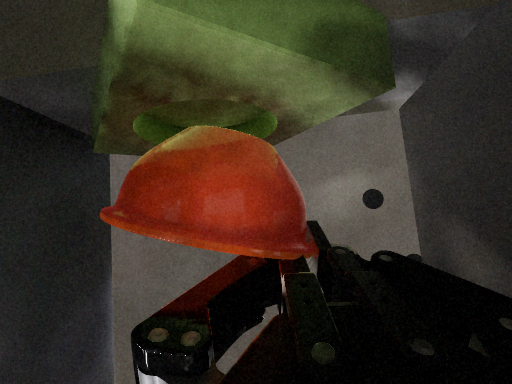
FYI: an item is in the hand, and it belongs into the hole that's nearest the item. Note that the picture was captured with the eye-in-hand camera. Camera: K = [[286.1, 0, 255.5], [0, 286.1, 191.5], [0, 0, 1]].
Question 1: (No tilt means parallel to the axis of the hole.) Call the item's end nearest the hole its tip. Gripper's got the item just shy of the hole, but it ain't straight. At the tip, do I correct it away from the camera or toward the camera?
Away
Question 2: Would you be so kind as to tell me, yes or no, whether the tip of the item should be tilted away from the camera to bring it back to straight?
Yes
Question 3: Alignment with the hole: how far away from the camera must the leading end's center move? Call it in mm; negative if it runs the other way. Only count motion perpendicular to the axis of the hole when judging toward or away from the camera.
7.8
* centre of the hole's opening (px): [208, 130]
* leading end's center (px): [230, 140]
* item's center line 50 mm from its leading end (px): [212, 229]
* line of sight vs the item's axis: 77°
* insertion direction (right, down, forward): [-0.08, -0.99, 0.12]
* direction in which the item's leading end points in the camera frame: [0.19, -0.98, 0.07]
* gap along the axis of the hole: 9.2 mm
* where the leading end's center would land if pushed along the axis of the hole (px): [229, 124]
